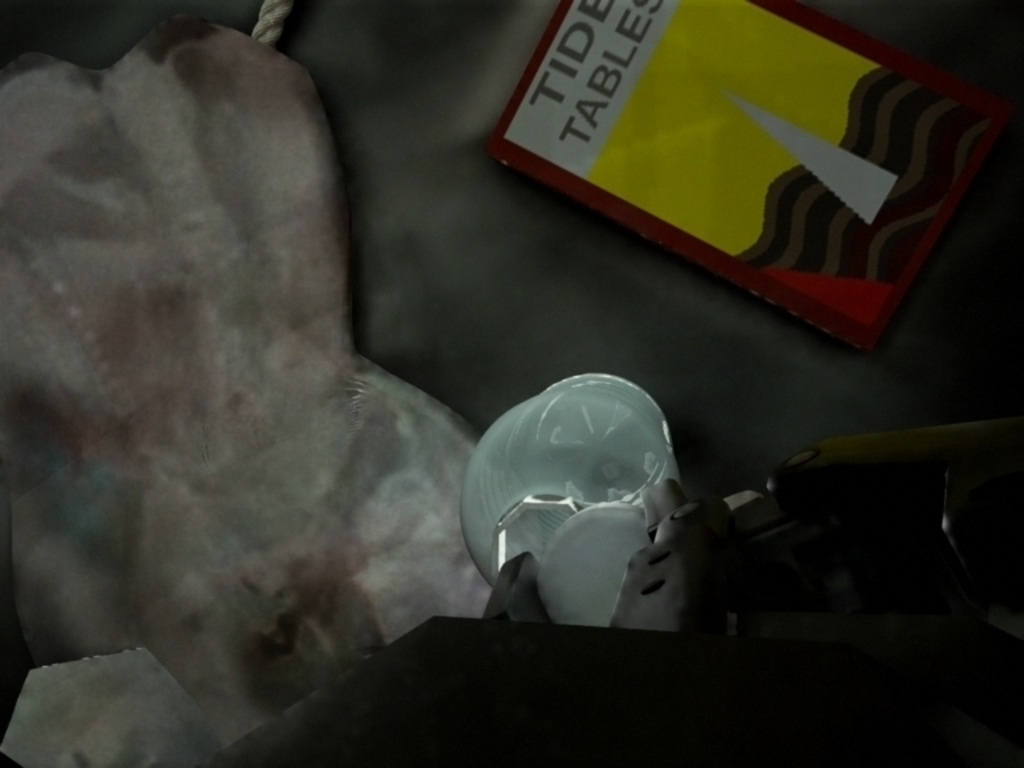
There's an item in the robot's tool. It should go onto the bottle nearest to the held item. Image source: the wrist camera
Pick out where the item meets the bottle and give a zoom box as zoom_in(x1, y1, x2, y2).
zoom_in(310, 280, 780, 750)
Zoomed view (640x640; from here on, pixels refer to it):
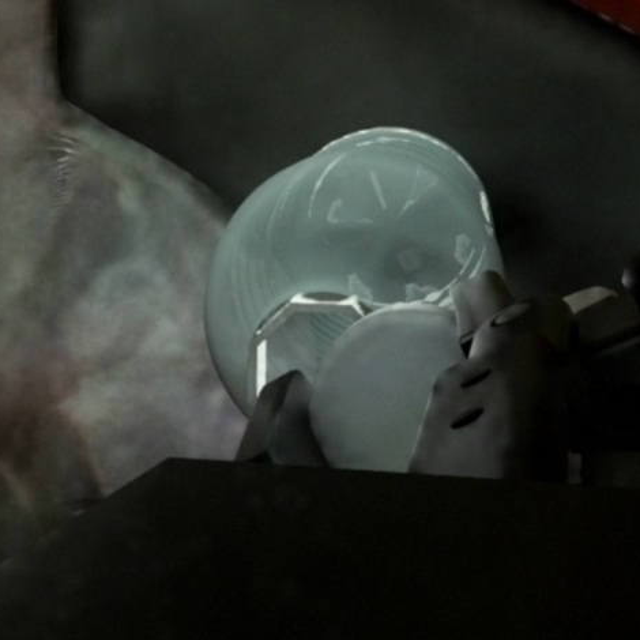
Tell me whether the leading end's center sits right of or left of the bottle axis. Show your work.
Leading end at (416, 400), bottle at (320, 376)
Gap along the axis ≈ 4.0 mm
Pushed straight on, it lands at (417, 393)
Its miss has a component of 97.5 px right
Scale that way ≈ 6.47 px/mm
Offset = 97.5 / 6.47 = 15.1 mm
Final answer: Right
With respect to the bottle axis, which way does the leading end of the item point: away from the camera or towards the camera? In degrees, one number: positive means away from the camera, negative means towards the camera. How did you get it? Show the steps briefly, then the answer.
If it were straight, the item would be seen about 15° from end-on
It's seen about 11° from end-on
Its tail end leans 15 - 11 = 4° towards the camera, so its leading end points away from the camera
Final answer: 4
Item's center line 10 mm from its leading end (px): (410, 411)
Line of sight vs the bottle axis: 16 degrees
